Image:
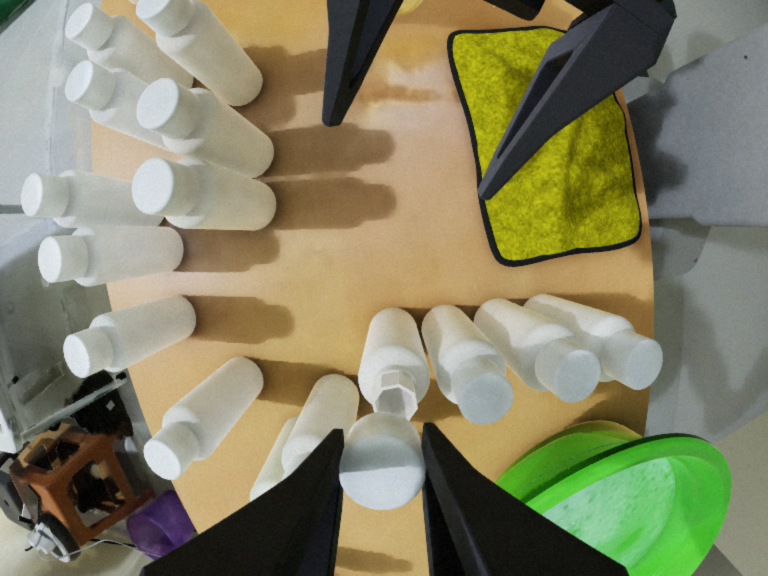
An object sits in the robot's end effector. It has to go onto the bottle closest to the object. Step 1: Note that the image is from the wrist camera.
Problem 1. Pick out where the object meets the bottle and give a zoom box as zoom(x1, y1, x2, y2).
zoom(310, 360, 490, 540)
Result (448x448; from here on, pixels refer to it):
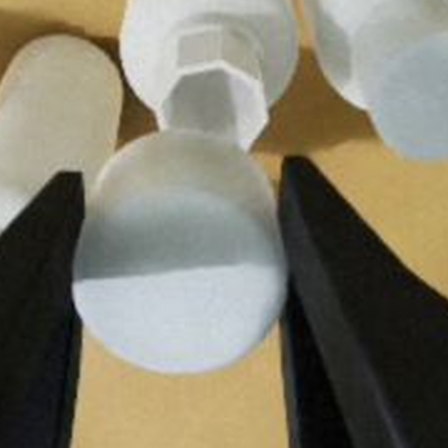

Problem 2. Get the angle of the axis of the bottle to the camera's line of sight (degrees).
26 deg

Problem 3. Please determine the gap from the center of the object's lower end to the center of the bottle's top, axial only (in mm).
35.6 mm

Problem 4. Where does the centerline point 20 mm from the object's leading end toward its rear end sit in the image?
(179, 277)

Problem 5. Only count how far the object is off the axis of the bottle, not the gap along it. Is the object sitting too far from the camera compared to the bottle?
No

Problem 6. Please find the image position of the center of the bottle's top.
(211, 112)

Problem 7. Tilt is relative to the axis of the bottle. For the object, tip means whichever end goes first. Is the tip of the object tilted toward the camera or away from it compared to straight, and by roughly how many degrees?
Away from the camera, 10°

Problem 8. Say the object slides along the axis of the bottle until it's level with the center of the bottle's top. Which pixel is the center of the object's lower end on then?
(186, 103)

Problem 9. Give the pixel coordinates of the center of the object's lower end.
(182, 213)

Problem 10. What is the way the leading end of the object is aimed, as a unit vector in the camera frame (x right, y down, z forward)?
[0.01, 0.04, 1.00]

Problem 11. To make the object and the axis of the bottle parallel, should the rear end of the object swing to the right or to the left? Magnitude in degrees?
0 deg

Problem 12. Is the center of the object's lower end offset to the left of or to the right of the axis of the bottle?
left

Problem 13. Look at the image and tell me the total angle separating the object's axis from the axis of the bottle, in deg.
10 deg
